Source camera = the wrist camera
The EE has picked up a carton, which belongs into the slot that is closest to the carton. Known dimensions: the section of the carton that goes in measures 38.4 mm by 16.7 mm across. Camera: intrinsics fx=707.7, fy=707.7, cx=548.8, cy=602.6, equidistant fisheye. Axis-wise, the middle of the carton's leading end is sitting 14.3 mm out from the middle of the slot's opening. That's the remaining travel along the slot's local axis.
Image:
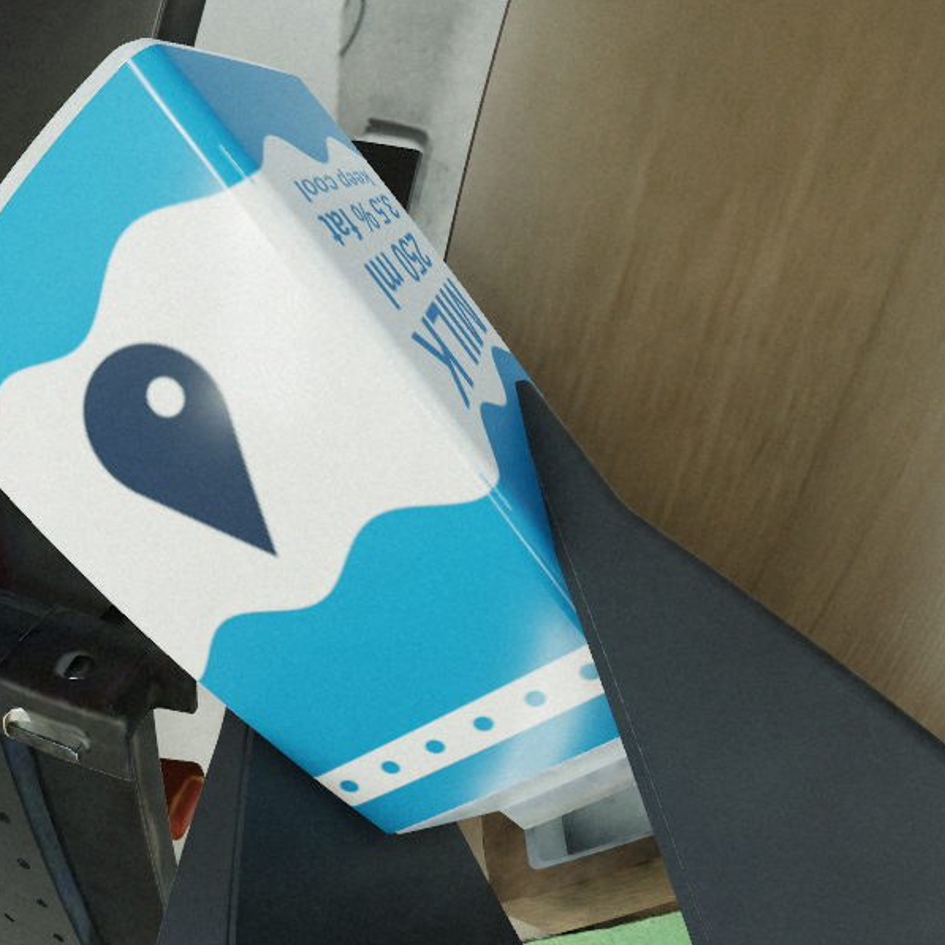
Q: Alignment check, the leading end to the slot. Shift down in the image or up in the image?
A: Up

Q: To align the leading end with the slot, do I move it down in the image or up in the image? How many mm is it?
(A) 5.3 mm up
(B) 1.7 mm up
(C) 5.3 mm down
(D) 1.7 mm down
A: A

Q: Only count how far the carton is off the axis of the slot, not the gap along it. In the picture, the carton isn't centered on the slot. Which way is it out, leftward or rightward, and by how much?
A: Rightward, 3.2 mm

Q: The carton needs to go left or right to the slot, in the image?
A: Left

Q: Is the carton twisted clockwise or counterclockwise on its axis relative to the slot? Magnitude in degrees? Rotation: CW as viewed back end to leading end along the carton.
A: 0°

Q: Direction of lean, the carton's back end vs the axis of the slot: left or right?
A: Left

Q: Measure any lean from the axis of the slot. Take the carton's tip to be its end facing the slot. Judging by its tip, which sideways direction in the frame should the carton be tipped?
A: Left

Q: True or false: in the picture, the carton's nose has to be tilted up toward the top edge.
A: True

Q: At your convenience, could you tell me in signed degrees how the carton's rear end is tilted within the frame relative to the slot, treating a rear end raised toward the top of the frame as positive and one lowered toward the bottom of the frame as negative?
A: +13°

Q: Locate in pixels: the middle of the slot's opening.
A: x=633, y=788

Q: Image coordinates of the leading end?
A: x=627, y=784

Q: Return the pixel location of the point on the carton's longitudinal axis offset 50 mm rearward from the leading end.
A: x=418, y=559

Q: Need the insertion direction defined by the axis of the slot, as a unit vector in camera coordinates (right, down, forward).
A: [0.40, 0.56, 0.73]

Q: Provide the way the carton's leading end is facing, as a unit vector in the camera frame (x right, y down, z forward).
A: [0.55, 0.67, 0.51]

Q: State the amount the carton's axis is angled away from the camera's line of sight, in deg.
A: 44°

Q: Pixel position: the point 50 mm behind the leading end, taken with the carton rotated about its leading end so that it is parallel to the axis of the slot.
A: x=472, y=607

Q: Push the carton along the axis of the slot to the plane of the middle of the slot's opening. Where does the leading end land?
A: x=652, y=813
